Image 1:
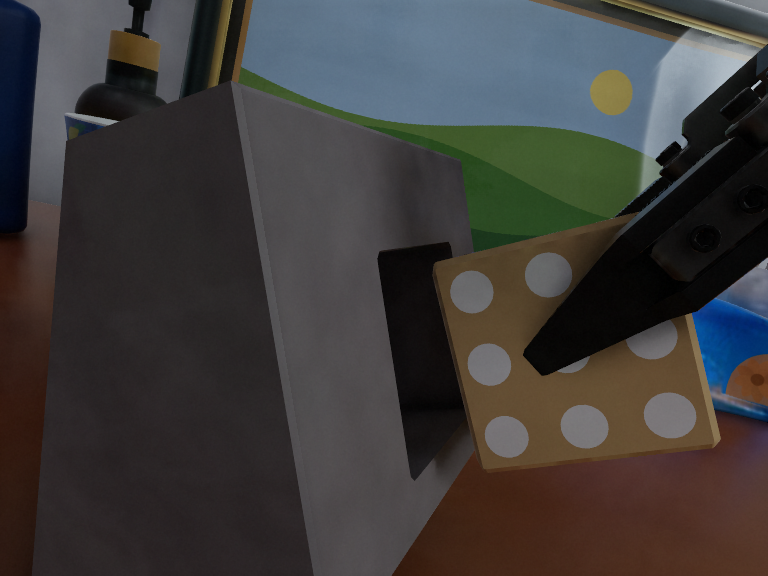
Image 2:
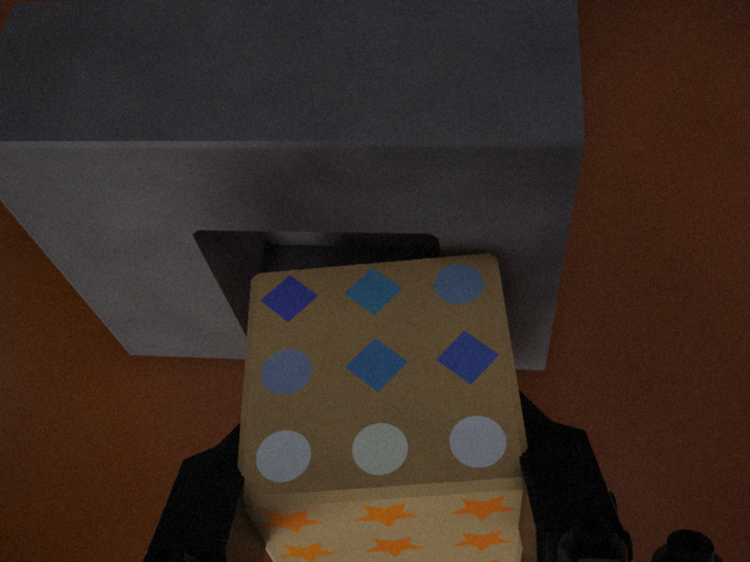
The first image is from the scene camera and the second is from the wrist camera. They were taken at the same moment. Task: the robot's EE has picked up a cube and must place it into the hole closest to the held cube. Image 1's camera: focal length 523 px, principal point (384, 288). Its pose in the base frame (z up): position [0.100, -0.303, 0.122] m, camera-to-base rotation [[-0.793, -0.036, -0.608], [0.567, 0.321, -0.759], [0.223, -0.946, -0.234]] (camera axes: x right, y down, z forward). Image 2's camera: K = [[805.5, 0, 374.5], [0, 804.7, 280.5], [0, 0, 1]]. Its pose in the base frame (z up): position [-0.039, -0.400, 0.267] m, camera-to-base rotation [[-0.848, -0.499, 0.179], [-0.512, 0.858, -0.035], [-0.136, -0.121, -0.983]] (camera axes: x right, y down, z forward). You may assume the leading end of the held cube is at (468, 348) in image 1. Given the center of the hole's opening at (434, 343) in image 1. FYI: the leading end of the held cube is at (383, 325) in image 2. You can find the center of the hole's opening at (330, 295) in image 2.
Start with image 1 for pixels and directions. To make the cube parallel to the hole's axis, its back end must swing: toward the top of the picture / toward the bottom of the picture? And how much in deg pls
Down, 7°
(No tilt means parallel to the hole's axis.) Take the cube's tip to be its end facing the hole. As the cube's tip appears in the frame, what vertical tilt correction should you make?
Tip tilted up
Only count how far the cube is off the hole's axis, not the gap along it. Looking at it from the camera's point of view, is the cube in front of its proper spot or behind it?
behind
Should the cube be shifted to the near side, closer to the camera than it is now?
Yes
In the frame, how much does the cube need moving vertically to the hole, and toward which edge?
2.0 mm, toward the top edge
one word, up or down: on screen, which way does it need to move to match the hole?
up
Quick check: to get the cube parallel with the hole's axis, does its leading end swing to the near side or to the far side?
Far side
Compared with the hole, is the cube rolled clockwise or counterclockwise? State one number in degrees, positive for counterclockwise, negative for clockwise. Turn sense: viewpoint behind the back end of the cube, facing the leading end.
0
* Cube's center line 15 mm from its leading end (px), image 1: (520, 338)
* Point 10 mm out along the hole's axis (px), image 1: (469, 341)
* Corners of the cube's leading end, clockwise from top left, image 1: (427, 264), (461, 256), (498, 408), (478, 476)
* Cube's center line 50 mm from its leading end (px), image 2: (393, 531)
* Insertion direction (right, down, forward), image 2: [0.09, -0.86, 0.51]
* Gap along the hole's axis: 5.5 mm
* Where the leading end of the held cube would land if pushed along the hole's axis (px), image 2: (385, 305)
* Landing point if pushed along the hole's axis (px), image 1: (450, 349)
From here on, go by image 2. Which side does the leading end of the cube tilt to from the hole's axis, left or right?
Left
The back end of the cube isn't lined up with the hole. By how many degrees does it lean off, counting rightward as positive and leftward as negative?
+7°
